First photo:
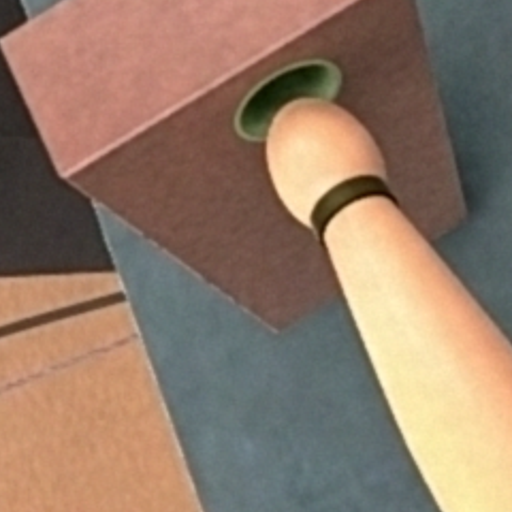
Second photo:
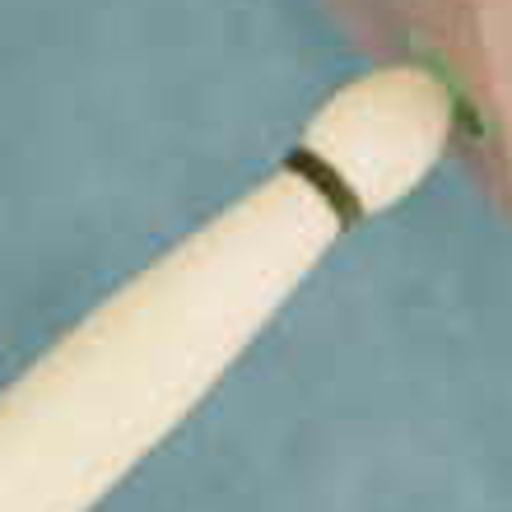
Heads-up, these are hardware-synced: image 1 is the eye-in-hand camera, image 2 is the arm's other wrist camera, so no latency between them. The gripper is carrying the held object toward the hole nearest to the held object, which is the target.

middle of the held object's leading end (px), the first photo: x=293, y=111
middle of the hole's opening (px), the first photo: x=288, y=102
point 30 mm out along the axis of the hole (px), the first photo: x=399, y=287
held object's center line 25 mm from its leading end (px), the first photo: x=374, y=248
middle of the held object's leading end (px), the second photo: x=436, y=82
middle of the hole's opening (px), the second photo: x=448, y=89
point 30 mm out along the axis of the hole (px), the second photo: x=238, y=228
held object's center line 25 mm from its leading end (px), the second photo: x=287, y=222
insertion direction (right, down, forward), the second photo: [0.82, -0.53, 0.20]
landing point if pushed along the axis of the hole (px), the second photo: x=440, y=79
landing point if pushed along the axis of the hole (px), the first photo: x=291, y=108

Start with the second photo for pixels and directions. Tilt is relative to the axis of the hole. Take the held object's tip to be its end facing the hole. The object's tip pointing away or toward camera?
away

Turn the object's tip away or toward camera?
toward

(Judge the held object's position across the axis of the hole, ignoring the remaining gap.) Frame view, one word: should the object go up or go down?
down

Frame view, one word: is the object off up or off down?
up

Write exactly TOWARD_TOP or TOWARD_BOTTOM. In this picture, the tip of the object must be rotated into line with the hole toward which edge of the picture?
TOWARD_BOTTOM

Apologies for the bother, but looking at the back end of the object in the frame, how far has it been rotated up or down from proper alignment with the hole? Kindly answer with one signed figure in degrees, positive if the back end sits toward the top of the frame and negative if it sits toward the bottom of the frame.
-9°

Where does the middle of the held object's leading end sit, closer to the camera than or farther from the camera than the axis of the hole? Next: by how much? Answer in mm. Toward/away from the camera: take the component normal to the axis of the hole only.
1 mm farther

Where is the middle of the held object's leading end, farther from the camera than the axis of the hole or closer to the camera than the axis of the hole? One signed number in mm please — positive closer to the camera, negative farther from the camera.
-1

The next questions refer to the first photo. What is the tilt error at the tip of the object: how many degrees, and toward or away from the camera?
11° away from the camera

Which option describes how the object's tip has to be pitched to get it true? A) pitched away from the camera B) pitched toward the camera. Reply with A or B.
B
